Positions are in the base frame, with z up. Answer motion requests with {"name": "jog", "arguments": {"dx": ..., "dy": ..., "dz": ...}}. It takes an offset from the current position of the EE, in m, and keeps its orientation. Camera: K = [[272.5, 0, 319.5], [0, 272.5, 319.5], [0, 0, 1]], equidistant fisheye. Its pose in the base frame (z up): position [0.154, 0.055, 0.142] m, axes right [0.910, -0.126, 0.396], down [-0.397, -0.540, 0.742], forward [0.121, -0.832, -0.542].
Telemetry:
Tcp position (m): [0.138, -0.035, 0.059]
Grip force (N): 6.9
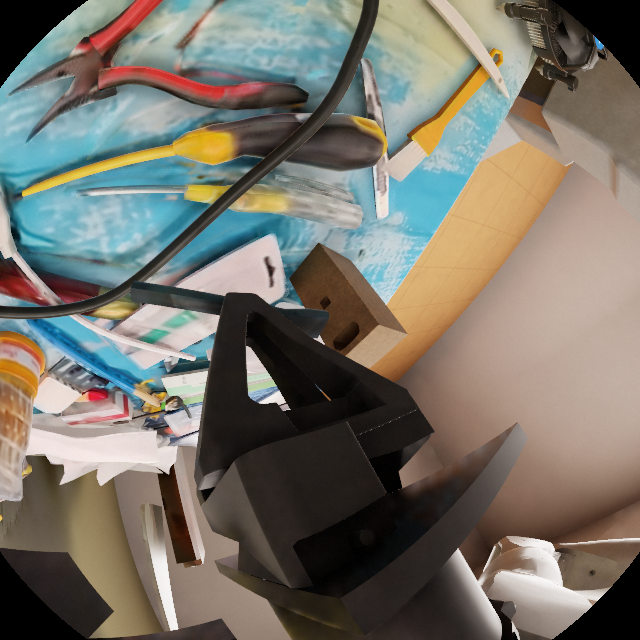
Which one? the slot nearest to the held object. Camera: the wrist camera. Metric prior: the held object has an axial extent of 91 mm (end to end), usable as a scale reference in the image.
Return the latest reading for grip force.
6.9 N
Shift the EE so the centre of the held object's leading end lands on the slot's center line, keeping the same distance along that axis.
{"name": "jog", "arguments": {"dx": -0.003, "dy": -0.002, "dz": 0.000}}
